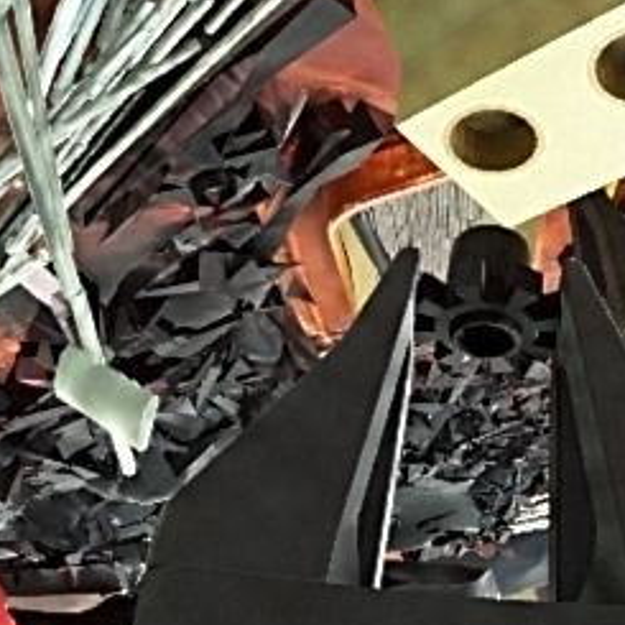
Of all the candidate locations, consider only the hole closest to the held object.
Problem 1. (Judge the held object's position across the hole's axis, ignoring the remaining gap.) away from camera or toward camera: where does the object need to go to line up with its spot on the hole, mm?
away from camera, 8.5 mm
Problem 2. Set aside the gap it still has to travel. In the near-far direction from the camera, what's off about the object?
It's too near the camera.
